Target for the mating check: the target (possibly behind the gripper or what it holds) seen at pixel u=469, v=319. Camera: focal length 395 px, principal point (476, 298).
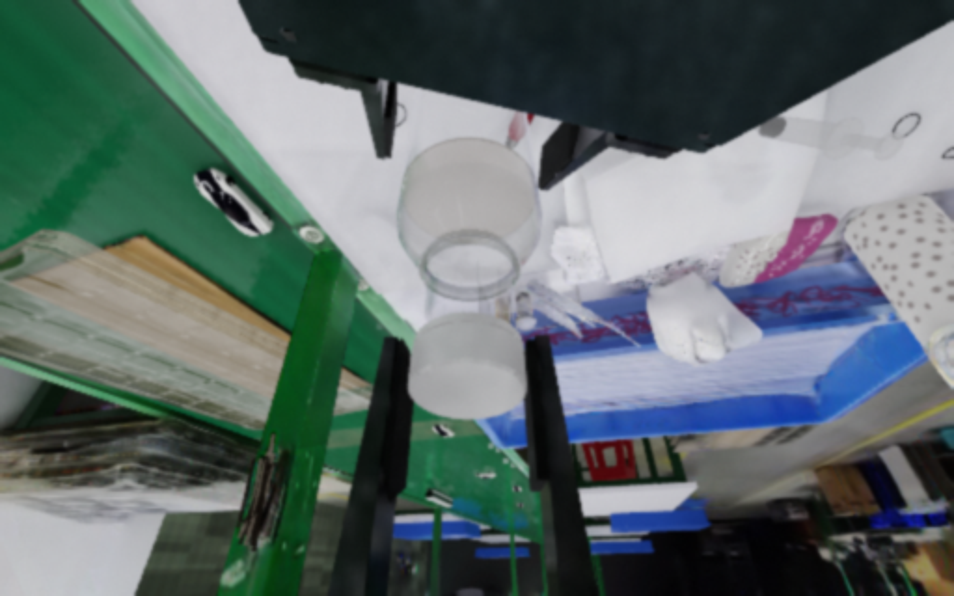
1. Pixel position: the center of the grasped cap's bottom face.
(468, 346)
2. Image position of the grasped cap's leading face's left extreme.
(413, 346)
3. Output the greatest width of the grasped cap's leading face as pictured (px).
110
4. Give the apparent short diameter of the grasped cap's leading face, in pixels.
64
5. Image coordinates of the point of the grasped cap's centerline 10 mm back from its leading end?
(467, 371)
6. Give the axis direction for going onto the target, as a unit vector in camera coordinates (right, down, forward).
[-0.01, -0.82, 0.57]
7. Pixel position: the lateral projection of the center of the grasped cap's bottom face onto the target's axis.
(469, 346)
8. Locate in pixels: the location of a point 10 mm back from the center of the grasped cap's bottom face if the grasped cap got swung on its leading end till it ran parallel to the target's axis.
(468, 373)
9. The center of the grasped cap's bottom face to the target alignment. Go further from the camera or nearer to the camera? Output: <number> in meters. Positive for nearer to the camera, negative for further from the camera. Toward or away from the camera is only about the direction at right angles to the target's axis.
-0.0001
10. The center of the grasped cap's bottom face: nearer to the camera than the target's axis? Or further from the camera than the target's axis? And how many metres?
0.0001 m nearer
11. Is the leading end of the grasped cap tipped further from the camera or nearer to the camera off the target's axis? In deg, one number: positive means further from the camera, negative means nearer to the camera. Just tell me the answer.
8.0
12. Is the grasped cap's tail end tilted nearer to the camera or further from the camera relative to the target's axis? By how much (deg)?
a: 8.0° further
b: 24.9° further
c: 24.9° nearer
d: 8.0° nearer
d
